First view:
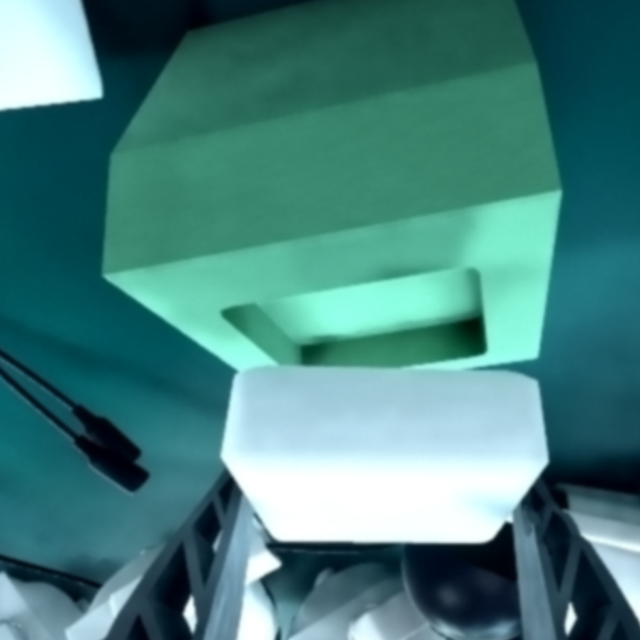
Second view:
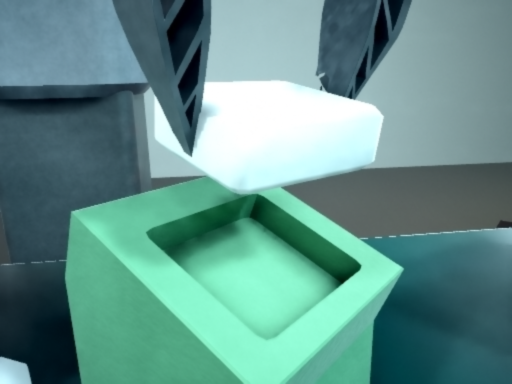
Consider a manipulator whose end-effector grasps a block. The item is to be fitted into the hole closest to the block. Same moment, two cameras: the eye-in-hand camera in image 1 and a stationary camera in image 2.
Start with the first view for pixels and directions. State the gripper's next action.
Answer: Tilt the block's back end 5° right and 12° away from the camera, pivoting on its leading end. Roll it 14° counterclockwise, as seen from its back end. Move the block 2 mm left and 15 mm away from the camera. Then push it straight in.
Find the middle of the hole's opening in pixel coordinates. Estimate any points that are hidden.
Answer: [371, 335]
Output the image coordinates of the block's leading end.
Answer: [386, 423]
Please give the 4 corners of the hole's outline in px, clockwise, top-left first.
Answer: [213, 309], [479, 264], [488, 354], [299, 382]
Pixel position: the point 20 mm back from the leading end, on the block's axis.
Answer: [385, 508]
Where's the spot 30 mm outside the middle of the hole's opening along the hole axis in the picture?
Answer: [379, 444]
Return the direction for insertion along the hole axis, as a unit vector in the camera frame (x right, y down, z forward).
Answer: [-0.09, -0.96, 0.28]
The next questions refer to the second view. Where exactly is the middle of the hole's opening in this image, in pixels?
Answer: [260, 250]
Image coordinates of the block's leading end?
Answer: [262, 156]
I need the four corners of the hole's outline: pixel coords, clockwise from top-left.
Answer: [141, 231], [257, 192], [365, 266], [266, 344]
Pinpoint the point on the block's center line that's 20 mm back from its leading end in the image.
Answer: [268, 98]
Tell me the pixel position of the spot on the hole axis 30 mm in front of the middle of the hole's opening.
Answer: [287, 176]
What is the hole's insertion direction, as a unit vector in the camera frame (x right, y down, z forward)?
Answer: [-0.28, 0.84, 0.47]
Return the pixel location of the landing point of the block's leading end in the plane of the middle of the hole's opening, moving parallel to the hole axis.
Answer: [240, 223]
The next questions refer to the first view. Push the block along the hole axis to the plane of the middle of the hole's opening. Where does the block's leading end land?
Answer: [377, 309]
